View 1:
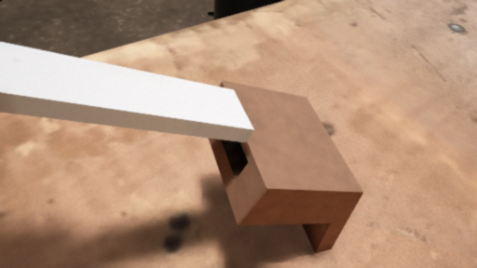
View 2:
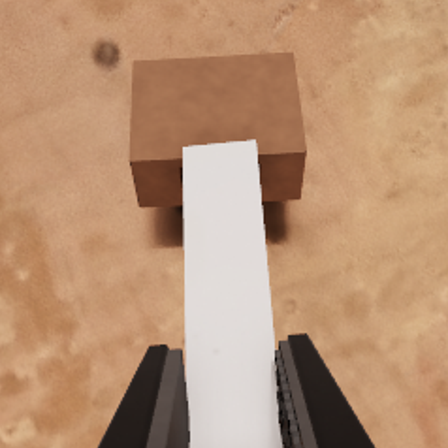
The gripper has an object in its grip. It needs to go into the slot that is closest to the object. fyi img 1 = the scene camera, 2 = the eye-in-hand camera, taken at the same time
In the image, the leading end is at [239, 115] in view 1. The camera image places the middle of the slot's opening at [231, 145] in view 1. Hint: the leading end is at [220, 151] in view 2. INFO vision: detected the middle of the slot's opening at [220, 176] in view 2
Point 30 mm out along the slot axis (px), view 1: [154, 137]
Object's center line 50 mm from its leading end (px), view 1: [88, 89]
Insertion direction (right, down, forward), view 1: [0.85, 0.10, 0.52]
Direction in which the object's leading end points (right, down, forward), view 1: [0.84, 0.12, 0.53]
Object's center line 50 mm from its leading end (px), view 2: [227, 294]
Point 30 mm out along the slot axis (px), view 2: [224, 254]
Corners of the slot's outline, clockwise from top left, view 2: [179, 167], [260, 162], [259, 185], [181, 189]
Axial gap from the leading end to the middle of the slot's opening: 4.5 mm
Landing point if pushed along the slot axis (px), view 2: [219, 140]
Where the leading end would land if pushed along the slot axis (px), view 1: [250, 116]
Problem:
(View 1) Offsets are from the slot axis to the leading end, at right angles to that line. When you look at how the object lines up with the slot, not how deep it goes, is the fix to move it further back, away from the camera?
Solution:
Yes
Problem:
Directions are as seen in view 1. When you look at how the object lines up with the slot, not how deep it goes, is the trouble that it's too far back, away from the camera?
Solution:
No
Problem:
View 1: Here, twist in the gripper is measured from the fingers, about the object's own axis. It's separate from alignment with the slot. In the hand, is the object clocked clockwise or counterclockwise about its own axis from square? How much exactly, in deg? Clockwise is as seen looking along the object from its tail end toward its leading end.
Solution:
Counterclockwise, 1 degree
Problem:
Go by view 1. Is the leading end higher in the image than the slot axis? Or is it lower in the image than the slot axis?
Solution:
Higher
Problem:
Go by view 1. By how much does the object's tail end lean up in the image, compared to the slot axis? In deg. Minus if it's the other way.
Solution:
1
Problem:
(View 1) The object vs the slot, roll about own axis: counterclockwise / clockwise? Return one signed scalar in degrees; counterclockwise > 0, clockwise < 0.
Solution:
3
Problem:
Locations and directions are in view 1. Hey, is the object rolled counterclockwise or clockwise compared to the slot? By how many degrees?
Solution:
Counterclockwise, 3 degrees
